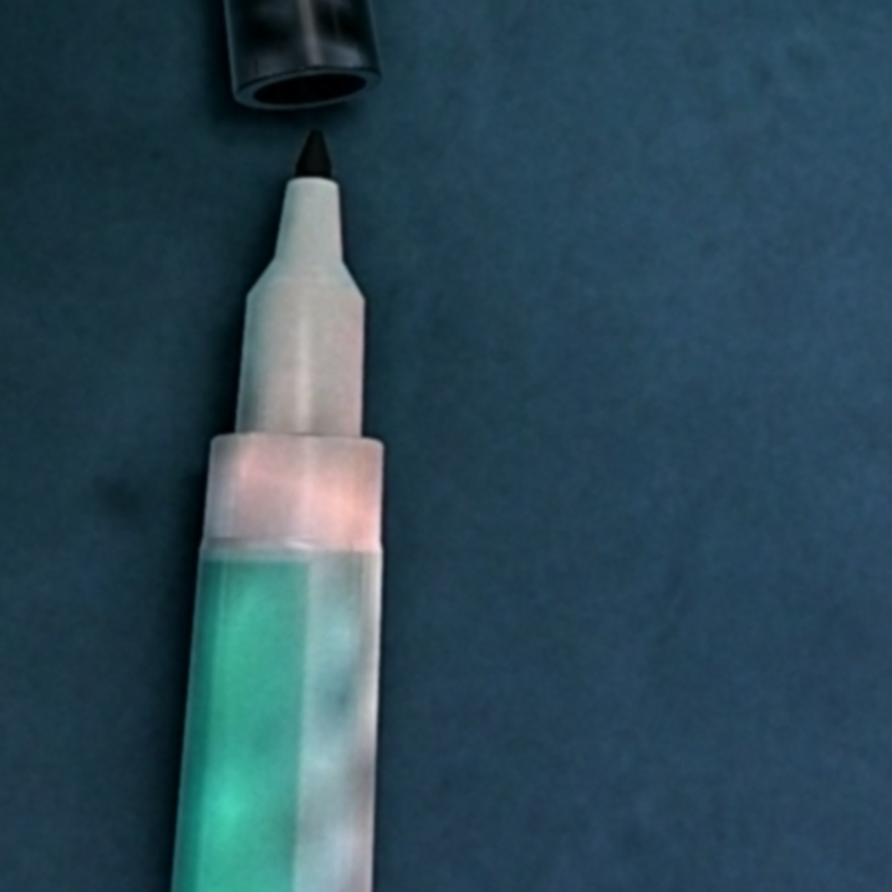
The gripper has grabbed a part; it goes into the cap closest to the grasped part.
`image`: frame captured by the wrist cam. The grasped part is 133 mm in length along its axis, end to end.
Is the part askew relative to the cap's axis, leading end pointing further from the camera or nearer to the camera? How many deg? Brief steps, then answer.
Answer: If it were straight, the part would be seen about 78° from end-on
It's seen about 69° from end-on
Its rear end leans 78 - 69 = 9° nearer to the camera, so its leading end points further from the camera
Answer: Further, 9 degrees
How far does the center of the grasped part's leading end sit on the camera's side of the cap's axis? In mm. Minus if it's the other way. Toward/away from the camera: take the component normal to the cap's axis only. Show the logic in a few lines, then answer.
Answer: Leading end at (315, 132), cap at (310, 89)
Gap along the axis ≈ 5.3 mm
Pushed straight in, it lands at (309, 84)
Its miss has a component of 5.3 px nearer to the camera
Scale that way ≈ 2.35 px/mm
Offset = 5.3 / 2.35 = 2.3 mm
Answer: 2.3
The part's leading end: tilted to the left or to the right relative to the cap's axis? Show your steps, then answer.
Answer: Leading end at (315, 132)
50 mm back along its center line: (286, 643)
If it were straight, that would be at (383, 621)
The difference has a component of 95.4 px to the left
At about 10.65 px/mm, that's 95.4 / 10.65 = 9.0 mm
Its rear end leans asin(9.0 / 50) = 10° that way, so its leading end points to the right
Answer: Right
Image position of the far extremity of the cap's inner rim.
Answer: (312, 103)
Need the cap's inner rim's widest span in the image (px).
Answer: 115 px
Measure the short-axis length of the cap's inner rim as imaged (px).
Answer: 29 px
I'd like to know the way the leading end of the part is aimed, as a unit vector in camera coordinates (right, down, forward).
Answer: [0.01, -0.94, 0.33]
